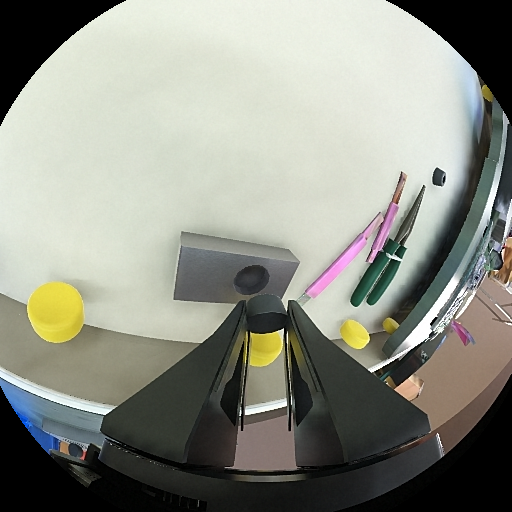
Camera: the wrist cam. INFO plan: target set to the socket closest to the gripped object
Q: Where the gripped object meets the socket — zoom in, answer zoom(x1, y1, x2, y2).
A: zoom(210, 230, 310, 330)
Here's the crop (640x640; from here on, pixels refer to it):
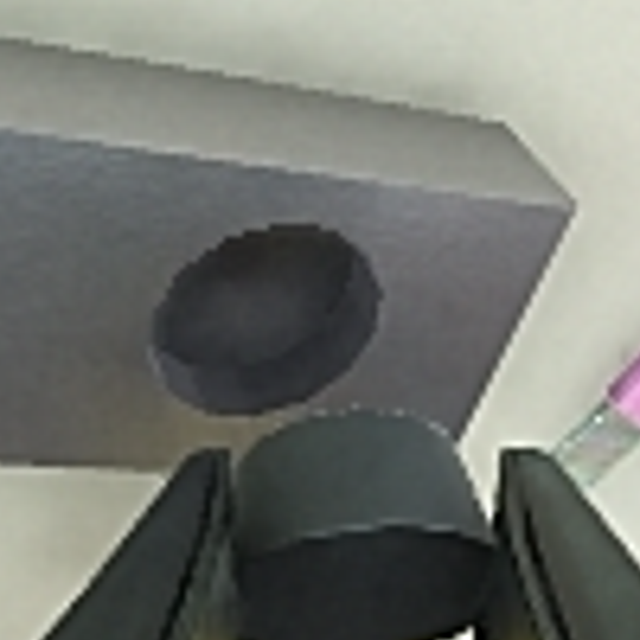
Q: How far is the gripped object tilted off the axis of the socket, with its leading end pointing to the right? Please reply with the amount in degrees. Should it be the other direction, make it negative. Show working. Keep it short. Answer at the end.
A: Leading end at [343, 469]
10 mm back along its center line: [358, 581]
If it were straight, that would be at [390, 561]
The difference has a component of 37.8 px to the left
At about 13.61 px/mm, that's 37.8 / 13.61 = 2.8 mm
Its back end leans asin(2.8 / 10) = 16° that way, so its leading end points to the right
Answer: +16
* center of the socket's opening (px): [268, 325]
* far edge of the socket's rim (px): [306, 401]
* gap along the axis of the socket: 19.2 mm
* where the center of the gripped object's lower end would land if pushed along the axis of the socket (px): [268, 322]
